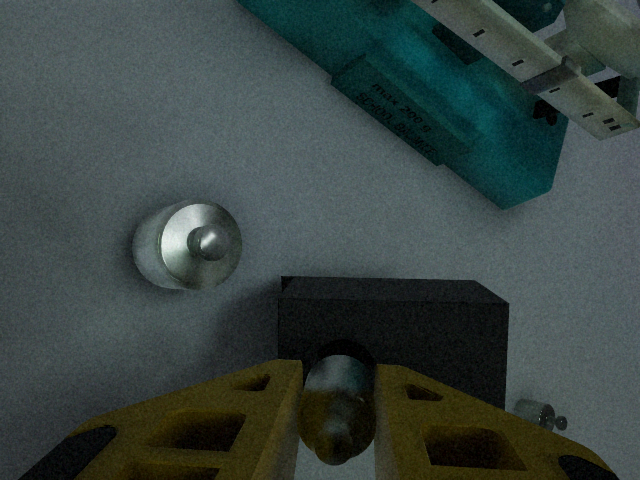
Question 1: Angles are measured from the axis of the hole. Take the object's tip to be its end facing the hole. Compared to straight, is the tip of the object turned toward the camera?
Yes
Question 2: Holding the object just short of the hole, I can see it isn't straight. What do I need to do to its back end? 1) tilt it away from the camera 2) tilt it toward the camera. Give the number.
2
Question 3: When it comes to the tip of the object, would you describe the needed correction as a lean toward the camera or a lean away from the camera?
Away
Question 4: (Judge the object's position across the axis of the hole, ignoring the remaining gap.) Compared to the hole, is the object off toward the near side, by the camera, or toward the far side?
Toward the near side, 2.6 mm.
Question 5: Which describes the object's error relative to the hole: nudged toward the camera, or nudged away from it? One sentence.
It's nudged toward the camera.
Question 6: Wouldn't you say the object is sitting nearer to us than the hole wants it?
Yes
